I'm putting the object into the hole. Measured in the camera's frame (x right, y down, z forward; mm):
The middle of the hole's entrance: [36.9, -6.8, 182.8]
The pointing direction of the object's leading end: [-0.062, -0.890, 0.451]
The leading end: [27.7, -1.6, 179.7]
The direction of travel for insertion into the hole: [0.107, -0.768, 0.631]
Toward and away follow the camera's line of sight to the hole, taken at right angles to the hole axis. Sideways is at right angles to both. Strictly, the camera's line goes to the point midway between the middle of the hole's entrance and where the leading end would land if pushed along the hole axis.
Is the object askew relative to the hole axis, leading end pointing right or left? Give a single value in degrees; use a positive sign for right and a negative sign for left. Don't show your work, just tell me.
-8
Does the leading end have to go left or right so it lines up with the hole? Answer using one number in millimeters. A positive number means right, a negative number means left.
8.5
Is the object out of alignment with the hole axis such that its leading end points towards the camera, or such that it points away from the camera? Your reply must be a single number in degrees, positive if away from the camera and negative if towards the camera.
-14
